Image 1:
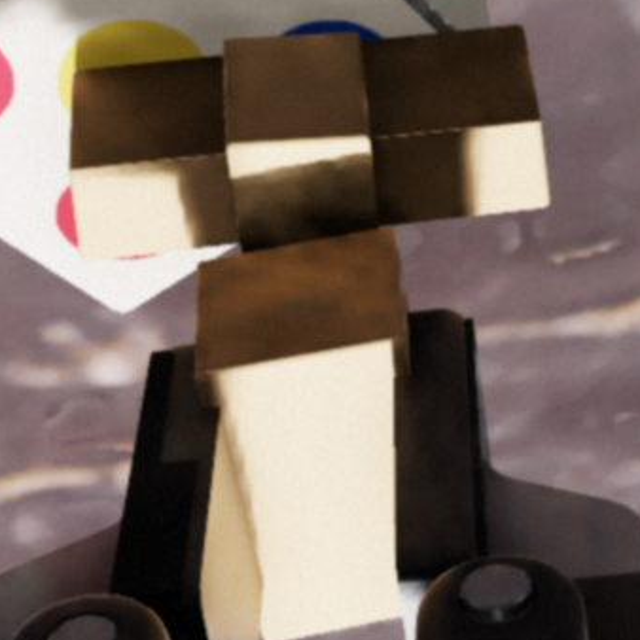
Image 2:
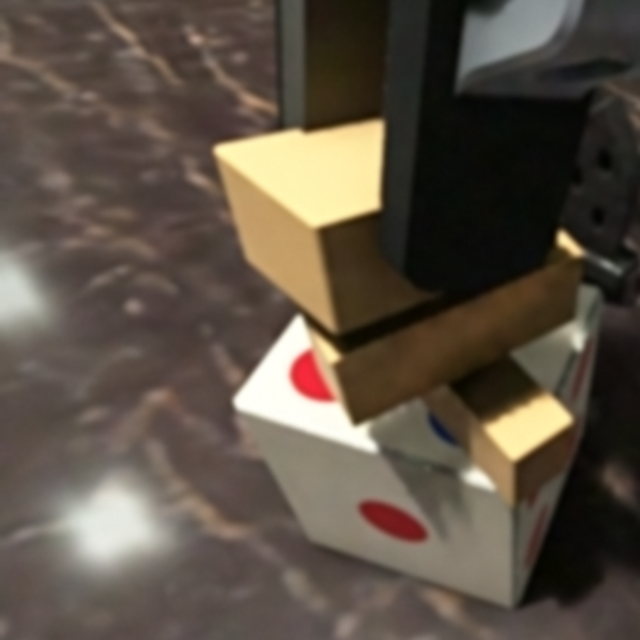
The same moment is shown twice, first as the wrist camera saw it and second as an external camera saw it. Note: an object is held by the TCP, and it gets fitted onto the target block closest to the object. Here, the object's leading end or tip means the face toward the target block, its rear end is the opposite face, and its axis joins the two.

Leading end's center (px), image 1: [324, 385]
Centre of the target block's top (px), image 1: [318, 305]
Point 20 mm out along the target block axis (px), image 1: [330, 473]
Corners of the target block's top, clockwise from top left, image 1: [220, 147], [372, 132], [401, 440], [271, 453]
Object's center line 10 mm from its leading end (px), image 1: [328, 463]
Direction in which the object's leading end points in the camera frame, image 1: [-0.08, -0.66, 0.74]
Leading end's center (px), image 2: [414, 253]
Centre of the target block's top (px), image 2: [449, 275]
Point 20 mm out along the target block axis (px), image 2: [437, 146]
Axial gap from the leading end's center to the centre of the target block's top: 5.8 mm
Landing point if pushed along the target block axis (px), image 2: [419, 286]
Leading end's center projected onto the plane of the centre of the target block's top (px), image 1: [321, 339]
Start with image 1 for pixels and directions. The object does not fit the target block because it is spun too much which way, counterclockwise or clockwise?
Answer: counterclockwise
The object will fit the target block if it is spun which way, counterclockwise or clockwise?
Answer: clockwise
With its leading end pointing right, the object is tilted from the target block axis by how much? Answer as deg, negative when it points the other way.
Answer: 1
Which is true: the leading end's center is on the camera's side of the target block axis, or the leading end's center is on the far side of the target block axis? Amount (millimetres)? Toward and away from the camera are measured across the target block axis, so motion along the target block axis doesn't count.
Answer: 4.8 mm to the far side
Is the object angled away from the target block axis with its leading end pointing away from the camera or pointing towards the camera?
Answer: Away
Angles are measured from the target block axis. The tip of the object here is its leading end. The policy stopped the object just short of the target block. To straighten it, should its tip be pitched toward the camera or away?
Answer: Its tip should be pitched toward the camera.
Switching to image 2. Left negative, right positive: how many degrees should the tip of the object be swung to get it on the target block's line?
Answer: 4°
